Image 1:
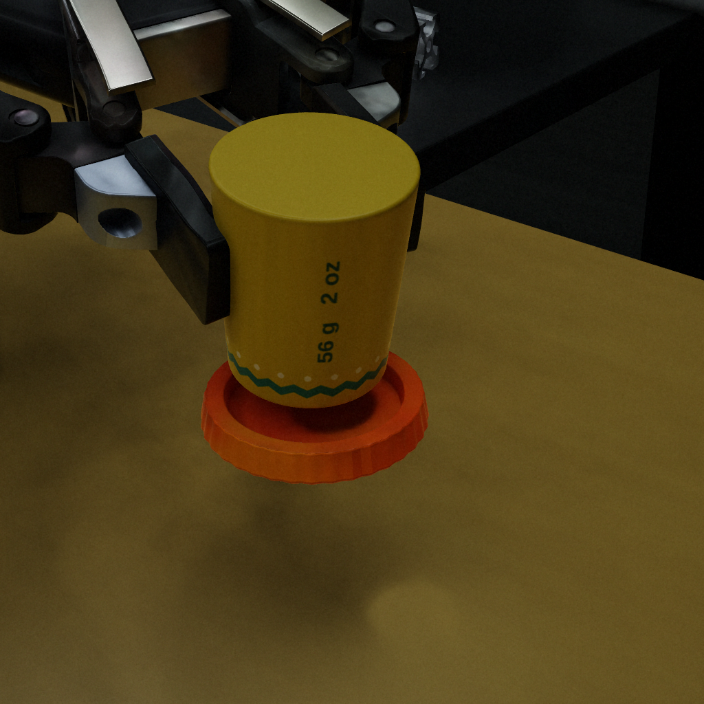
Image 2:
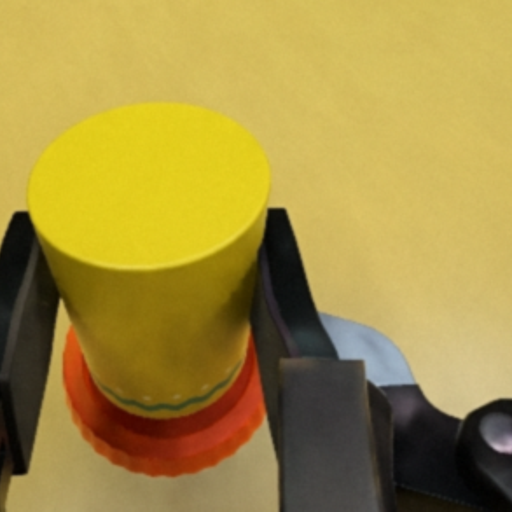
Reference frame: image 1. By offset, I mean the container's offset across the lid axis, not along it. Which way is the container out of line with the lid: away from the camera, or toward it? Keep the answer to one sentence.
It is out of line away from the camera.
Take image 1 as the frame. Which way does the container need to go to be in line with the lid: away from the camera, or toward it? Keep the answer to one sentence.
It needs to go toward the camera.
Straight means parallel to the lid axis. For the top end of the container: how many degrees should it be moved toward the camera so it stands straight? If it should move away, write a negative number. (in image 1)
-7°
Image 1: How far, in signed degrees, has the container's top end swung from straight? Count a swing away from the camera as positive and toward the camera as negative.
-7°
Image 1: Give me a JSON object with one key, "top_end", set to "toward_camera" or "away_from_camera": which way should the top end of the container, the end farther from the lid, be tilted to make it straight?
{"top_end": "away_from_camera"}
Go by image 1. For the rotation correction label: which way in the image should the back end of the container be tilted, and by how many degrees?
Left, 3°
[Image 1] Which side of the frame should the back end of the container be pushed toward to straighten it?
Left
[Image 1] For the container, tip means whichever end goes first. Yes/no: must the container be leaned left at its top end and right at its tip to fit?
yes
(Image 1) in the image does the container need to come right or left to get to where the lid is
right
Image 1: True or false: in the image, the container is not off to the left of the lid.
False
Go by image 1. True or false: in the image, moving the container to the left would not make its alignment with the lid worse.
False
